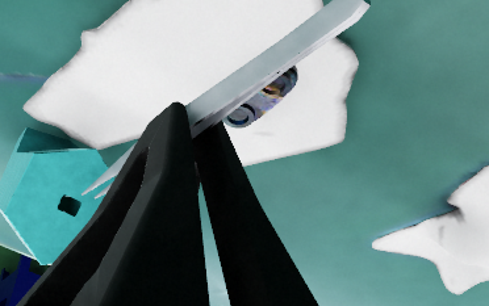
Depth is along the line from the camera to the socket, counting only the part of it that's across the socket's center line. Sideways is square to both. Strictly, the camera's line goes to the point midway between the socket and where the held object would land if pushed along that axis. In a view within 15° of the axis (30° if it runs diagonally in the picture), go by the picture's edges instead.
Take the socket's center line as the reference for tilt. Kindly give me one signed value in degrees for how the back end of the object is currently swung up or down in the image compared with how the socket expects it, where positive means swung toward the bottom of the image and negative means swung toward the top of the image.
-26°

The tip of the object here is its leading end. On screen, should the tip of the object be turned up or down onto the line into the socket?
up

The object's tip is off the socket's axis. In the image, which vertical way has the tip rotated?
Down

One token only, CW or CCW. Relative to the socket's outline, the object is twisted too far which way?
CCW

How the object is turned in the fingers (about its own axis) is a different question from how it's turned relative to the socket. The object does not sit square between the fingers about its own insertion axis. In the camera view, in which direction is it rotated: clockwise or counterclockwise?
Counterclockwise

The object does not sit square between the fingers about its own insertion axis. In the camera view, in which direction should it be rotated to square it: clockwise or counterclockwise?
Clockwise

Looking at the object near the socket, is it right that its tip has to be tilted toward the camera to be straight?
No

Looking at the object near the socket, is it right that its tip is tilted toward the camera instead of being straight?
Yes

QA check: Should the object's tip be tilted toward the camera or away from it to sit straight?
The tip should be tilted 3° away from the camera.

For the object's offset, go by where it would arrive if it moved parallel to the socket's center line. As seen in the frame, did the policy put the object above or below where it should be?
Above

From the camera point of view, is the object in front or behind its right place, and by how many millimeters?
Behind, 4.6 mm

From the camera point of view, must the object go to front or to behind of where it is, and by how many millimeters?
To front, 4.6 mm
